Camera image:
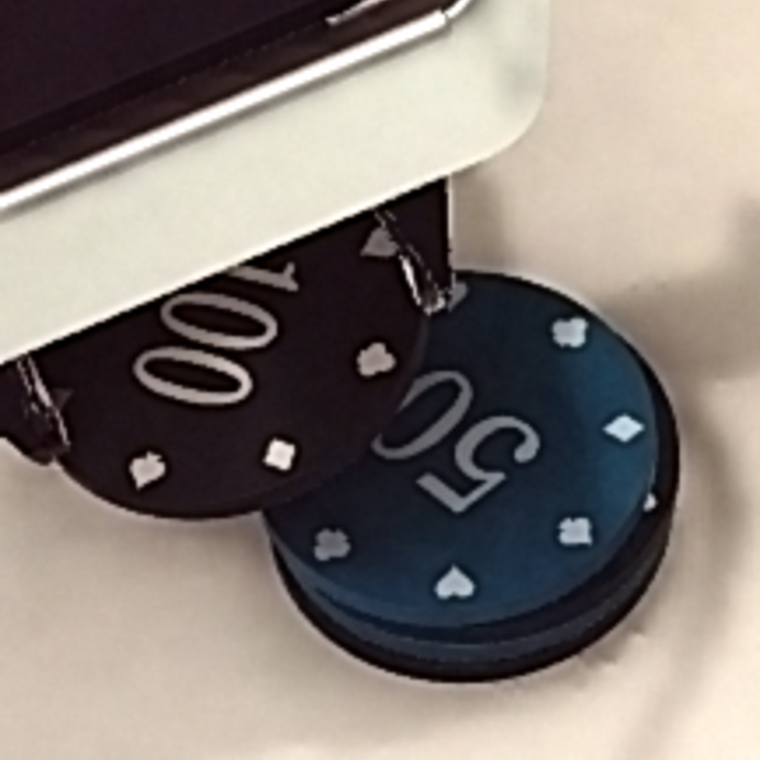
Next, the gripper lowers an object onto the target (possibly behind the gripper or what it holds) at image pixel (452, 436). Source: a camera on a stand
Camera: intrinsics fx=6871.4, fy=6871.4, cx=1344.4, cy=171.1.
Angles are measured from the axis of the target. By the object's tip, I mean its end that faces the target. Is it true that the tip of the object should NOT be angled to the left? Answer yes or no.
no
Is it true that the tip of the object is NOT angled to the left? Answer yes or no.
yes
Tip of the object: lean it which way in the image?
Left
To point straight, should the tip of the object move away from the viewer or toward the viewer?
toward
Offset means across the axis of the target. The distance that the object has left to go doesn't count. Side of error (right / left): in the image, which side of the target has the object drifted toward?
Left
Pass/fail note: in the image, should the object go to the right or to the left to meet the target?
To the right
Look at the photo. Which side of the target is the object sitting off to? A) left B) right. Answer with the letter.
A
